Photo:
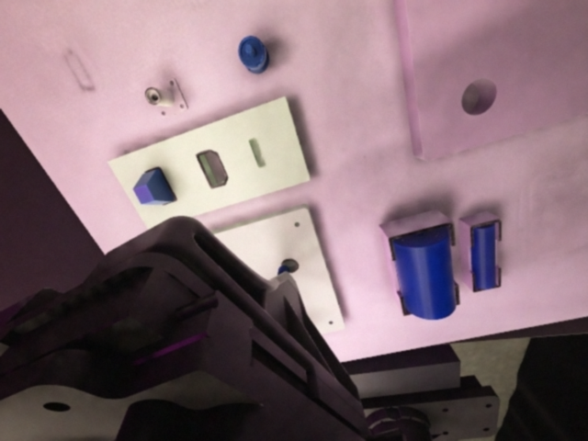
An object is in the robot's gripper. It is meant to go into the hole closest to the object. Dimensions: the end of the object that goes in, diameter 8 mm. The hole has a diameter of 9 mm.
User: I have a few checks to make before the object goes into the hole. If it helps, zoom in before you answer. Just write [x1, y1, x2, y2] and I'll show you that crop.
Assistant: [240, 220, 340, 320]
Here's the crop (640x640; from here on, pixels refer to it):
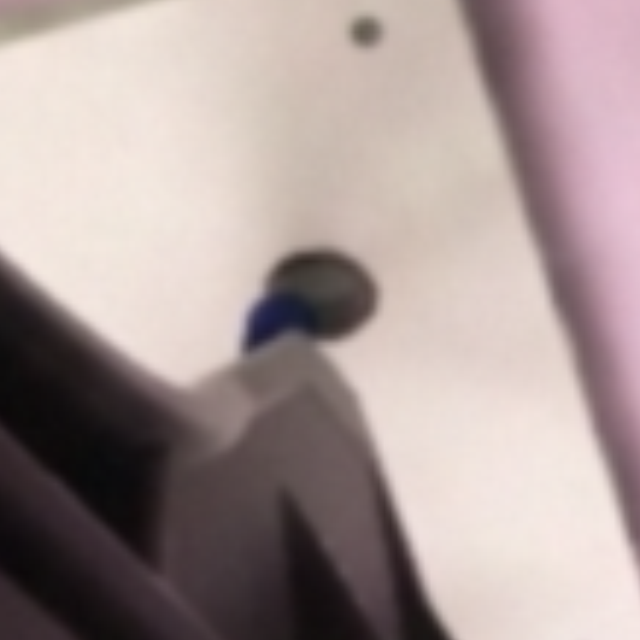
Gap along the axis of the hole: 2 mm
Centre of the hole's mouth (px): [320, 296]
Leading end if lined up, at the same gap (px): [319, 305]
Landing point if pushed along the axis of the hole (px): [283, 313]
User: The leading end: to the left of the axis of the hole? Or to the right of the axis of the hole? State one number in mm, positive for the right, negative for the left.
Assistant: -4
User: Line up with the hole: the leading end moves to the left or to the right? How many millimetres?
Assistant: 4 mm right
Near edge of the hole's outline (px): [324, 262]
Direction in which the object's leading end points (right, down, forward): [0.05, -0.34, 0.94]
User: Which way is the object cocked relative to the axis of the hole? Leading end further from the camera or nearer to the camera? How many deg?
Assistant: Can't tell exactly from this view: somewhere between 27° nearer and 7° further. I'd look again from closer, or from another side.
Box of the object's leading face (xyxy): [246, 290, 318, 353]
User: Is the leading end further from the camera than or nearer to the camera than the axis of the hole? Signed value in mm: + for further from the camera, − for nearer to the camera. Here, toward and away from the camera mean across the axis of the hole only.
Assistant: +3
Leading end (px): [282, 322]
